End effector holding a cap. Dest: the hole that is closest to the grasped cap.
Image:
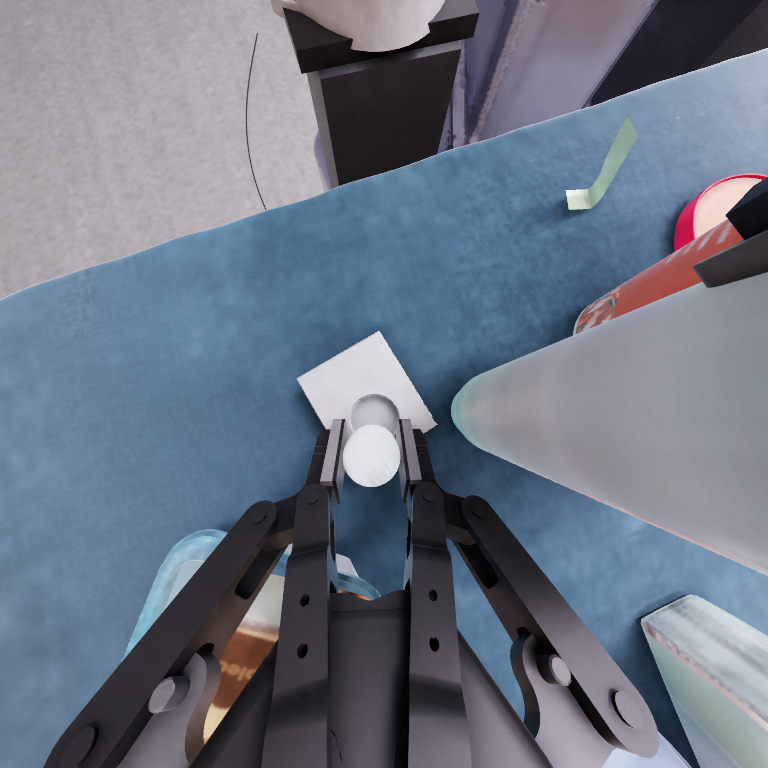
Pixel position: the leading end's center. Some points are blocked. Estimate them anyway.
x=371, y=451

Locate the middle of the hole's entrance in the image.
x=374, y=419

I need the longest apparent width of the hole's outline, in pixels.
51 px

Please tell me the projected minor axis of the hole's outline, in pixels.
50 px

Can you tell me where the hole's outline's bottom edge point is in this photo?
x=374, y=445

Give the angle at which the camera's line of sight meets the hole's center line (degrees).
3°

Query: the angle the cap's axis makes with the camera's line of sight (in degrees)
11°

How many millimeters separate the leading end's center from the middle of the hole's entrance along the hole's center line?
Can't tell exactly from nearly end-on: roughly 7 to 23 mm. A side view would help.

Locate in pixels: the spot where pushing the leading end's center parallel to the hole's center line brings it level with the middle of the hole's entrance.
x=372, y=446

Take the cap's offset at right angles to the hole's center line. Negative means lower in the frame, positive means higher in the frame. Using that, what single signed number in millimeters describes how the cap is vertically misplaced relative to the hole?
-17.7 mm

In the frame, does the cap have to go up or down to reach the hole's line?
It has to go up in the frame.

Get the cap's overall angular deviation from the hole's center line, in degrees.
1°
